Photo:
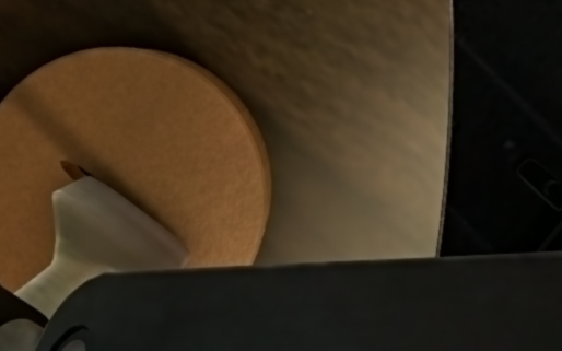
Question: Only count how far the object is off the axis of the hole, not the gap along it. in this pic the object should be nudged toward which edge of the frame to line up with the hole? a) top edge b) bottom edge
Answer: a
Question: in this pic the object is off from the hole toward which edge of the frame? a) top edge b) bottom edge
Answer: b
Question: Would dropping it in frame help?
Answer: No
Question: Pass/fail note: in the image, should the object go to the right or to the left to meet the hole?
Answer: To the left
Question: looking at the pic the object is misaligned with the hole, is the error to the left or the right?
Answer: to the right
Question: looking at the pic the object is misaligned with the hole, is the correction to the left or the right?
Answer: to the left
